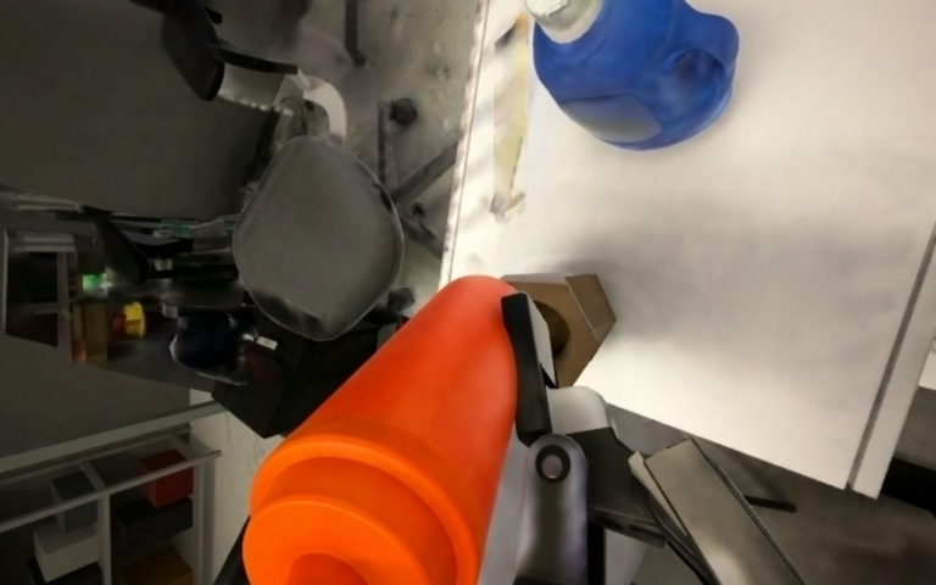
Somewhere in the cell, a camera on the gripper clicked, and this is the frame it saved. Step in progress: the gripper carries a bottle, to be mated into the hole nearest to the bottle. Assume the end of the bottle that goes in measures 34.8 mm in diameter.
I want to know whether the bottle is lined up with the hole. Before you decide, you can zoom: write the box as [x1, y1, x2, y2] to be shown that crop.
[200, 45, 740, 585]
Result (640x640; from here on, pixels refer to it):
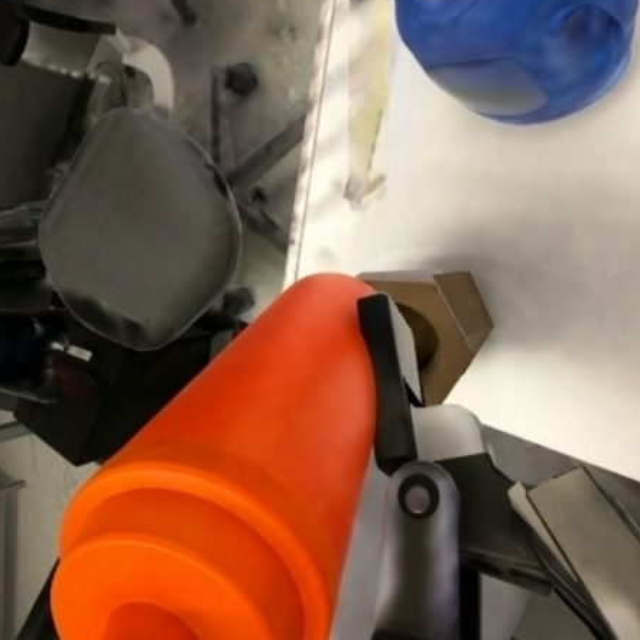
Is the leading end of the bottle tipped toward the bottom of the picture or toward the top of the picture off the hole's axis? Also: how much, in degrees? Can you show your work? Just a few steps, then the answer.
Leading end at (333, 331)
50 mm back along its center line: (279, 427)
If it were straight, that would be at (285, 384)
The difference has a component of 45.8 px toward the bottom of the picture
At about 5.31 px/mm, that's 45.8 / 5.31 = 8.6 mm
Its back end leans asin(8.6 / 50) = 10° that way, so its leading end points toward the top of the picture
Final answer: Up, 10°
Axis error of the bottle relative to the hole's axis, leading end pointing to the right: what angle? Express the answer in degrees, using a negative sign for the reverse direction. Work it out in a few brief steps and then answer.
Leading end at (333, 331)
50 mm back along its center line: (279, 427)
If it were straight, that would be at (285, 384)
The difference has a component of 7.5 px to the left
At about 5.31 px/mm, that's 7.5 / 5.31 = 1.4 mm
Its back end leans asin(1.4 / 50) = 2° that way, so its leading end points to the right
Final answer: 2
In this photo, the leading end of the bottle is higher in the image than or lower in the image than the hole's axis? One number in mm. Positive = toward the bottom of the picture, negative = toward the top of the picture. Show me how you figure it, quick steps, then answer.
Leading end at (333, 331), hole at (388, 352)
Gap along the axis ≈ 47.5 mm
Pushed straight in, it lands at (355, 307)
Its miss has a component of 43.8 px toward the top of the picture
Scale that way ≈ 2.69 px/mm
Offset = 43.8 / 2.69 = 16.3 mm
Final answer: -16.3
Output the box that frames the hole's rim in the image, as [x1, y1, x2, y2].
[338, 302, 440, 402]
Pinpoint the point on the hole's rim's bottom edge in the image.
(387, 402)
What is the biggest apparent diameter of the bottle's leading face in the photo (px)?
126 px
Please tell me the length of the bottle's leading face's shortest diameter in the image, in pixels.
114 px
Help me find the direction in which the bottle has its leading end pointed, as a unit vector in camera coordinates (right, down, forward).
[0.23, -0.28, 0.93]
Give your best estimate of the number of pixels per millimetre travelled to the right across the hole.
2.8
